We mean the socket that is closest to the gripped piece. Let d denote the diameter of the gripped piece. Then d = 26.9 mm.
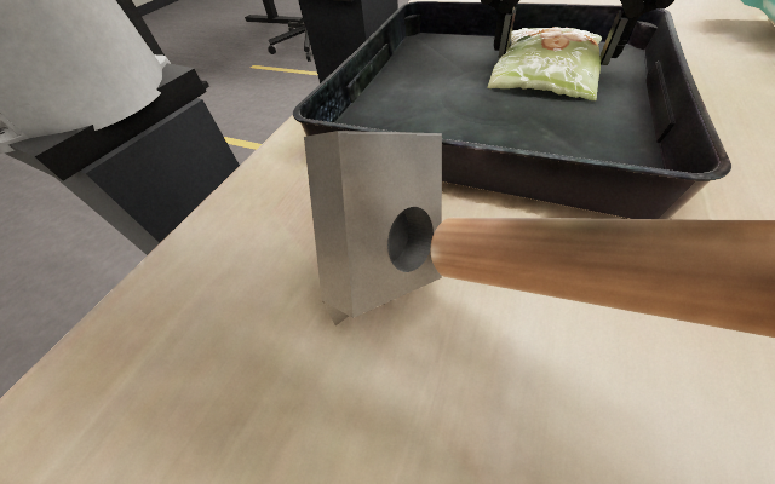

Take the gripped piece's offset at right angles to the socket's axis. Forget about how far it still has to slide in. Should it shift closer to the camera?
Yes
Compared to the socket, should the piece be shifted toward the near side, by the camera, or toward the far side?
Toward the near side, 8.7 mm.
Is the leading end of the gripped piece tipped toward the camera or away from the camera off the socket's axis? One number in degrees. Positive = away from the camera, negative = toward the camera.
1
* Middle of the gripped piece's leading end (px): (447, 247)
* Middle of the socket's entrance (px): (412, 239)
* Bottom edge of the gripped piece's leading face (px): (443, 276)
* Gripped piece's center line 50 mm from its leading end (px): (570, 259)
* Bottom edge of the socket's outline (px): (405, 272)
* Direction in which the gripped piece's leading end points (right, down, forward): [-0.67, -0.07, 0.74]
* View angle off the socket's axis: 48°
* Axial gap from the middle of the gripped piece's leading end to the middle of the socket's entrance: 14.1 mm
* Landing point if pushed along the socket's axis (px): (423, 242)
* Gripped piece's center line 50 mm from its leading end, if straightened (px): (569, 273)
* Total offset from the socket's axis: 8.7 mm
